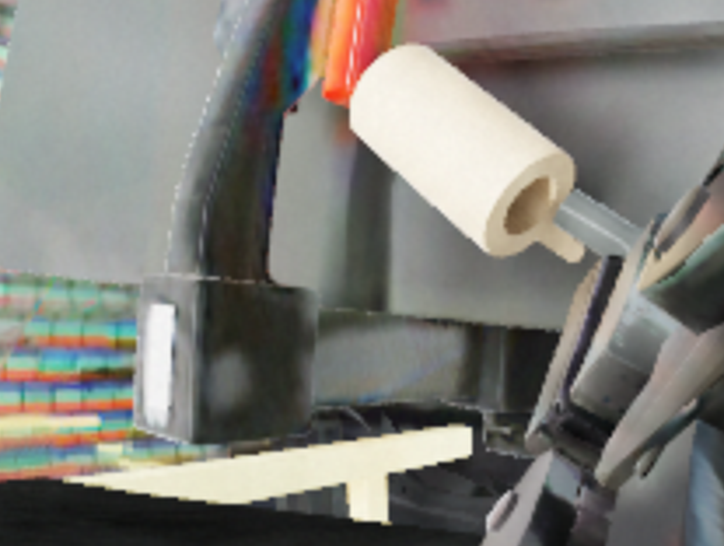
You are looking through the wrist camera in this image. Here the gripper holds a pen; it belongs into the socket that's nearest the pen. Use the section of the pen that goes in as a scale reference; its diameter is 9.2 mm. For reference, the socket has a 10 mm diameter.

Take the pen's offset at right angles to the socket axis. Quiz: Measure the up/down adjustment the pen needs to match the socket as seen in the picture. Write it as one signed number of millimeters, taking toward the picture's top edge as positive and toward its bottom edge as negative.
-3 mm

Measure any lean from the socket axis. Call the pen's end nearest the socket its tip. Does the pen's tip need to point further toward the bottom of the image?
No

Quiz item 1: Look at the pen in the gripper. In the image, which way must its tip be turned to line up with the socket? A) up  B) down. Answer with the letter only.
A

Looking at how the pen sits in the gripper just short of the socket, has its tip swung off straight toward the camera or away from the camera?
Its tip has swung 12° toward the camera.

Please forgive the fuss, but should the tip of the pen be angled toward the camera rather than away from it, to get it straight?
No

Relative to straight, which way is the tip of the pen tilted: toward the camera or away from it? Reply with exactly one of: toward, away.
toward

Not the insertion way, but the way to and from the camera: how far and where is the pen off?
2 mm too far from the camera
